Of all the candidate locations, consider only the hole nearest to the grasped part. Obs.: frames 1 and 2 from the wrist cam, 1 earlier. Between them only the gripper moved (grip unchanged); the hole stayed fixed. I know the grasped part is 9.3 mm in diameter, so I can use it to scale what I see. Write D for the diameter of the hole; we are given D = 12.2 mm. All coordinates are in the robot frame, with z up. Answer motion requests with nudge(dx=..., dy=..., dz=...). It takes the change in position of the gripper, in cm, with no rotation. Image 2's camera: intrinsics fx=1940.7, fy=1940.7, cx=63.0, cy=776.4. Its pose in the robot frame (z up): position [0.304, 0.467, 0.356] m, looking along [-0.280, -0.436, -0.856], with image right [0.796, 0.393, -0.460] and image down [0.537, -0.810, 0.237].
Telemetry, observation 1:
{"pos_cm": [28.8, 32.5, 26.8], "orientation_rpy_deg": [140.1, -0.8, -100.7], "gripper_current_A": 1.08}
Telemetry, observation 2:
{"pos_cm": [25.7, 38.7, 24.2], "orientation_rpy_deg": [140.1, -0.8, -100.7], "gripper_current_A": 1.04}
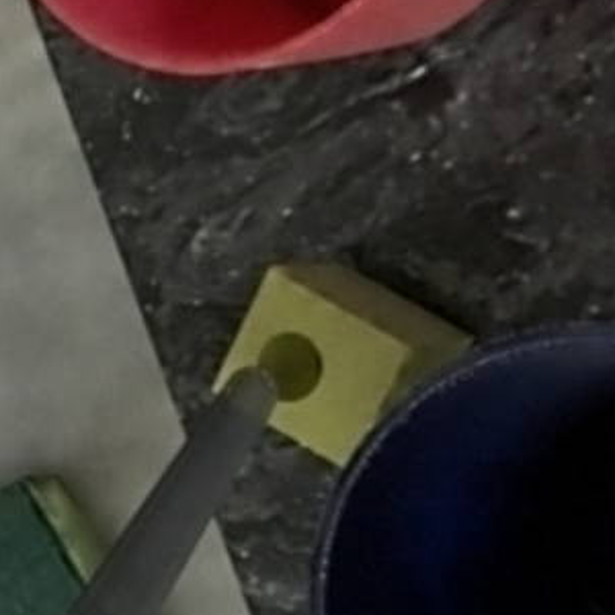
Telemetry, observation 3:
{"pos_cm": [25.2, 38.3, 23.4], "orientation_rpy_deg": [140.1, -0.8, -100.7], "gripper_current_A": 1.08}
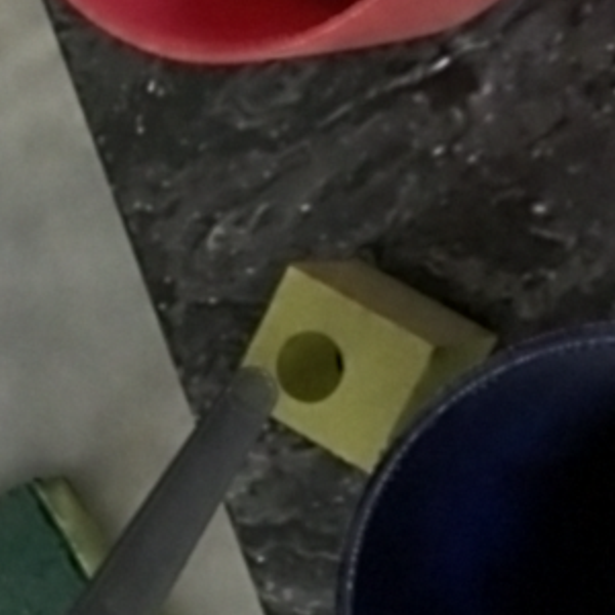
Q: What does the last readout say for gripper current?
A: 1.08 A

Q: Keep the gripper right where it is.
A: nudge(dx=0.0, dy=0.0, dz=0.0)
